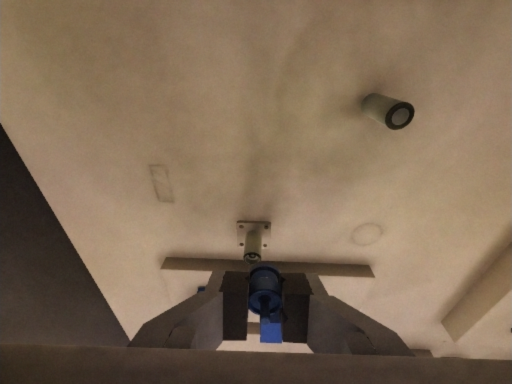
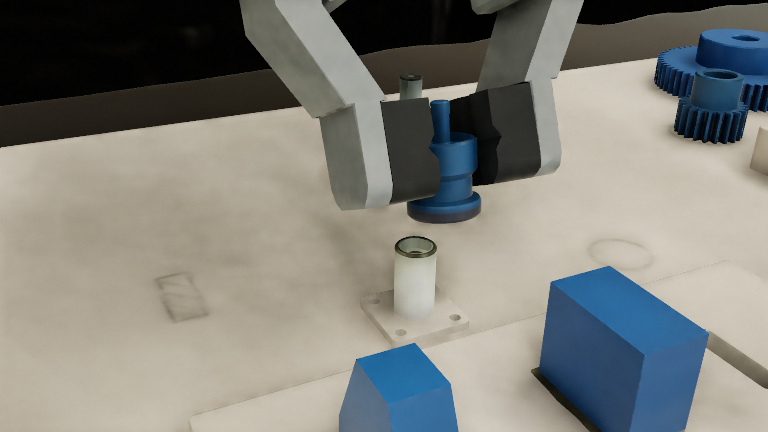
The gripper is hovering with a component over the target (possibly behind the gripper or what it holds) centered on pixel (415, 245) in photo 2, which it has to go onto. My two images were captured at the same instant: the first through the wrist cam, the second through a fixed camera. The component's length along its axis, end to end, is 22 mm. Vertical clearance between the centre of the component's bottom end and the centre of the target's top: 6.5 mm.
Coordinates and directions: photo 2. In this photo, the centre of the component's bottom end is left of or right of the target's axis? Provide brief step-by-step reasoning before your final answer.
Leading end at (444, 213), target at (415, 245)
Gap along the axis ≈ 6.5 mm
Pushed straight on, it lands at (442, 242)
Its miss has a component of 26.9 px right
Scale that way ≈ 5.04 px/mm
Offset = 26.9 / 5.04 = 5.3 mm
Answer: Right

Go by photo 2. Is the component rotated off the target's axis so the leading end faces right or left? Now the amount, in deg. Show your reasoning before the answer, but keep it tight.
Leading end at (444, 213)
20 mm back along its center line: (439, 111)
If it were straight, that would be at (449, 115)
The difference has a component of 9.2 px left
At about 5.4 px/mm, that's 9.2 / 5.4 = 1.7 mm
Its rear end leans asin(1.7 / 20) = 5° that way, so its leading end points right
Answer: 5° right

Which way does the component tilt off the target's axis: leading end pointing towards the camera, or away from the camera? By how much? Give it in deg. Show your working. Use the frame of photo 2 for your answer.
Leading end at (444, 213)
20 mm back along its center line: (439, 111)
If it were straight, that would be at (449, 115)
The difference has a component of 5.9 px away from the camera
At about 1.73 px/mm, that's 5.9 / 1.73 = 3.4 mm
Its rear end leans asin(3.4 / 20) = 10° that way, so its leading end points towards the camera
Answer: 10° towards

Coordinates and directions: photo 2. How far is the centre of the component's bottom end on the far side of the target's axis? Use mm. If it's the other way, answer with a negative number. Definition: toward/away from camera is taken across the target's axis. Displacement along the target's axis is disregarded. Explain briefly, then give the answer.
Photo 2: leading end at (444, 213), target at (415, 245)
Photo 1: leading end at (264, 274), target at (252, 259)
Let g be the gap along the axis, d the offset away from photo 2's camera, and s the offset to the right in photo 2
s ≈ 5.3 mm
In photo 2 it looks 6.4 mm out along the axis: 0.88 g + 0.48 d - 0.01 s = 6.4
In photo 1 it looks 5.7 mm out along the axis: 0.76 g - 0.57 d + 0.31 s = 5.7
Solving: g = 6.5 mm, d = 1.5 mm
Answer: 1.5

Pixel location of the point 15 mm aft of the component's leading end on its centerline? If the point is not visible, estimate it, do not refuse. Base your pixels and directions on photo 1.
(264, 303)

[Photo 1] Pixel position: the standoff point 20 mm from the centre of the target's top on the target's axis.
(249, 302)

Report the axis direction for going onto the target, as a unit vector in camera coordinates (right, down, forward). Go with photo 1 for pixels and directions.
[0.03, -0.53, 0.85]

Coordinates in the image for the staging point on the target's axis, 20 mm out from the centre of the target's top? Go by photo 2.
(418, 151)

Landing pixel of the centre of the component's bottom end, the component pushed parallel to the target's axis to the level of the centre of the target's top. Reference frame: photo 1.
(264, 262)

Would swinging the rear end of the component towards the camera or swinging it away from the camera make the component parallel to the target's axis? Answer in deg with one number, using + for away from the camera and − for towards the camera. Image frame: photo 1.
11

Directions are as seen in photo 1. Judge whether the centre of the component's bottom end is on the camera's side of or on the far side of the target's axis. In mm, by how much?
1.3 mm to the far side

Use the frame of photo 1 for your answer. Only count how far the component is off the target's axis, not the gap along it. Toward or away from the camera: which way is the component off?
Away from the camera
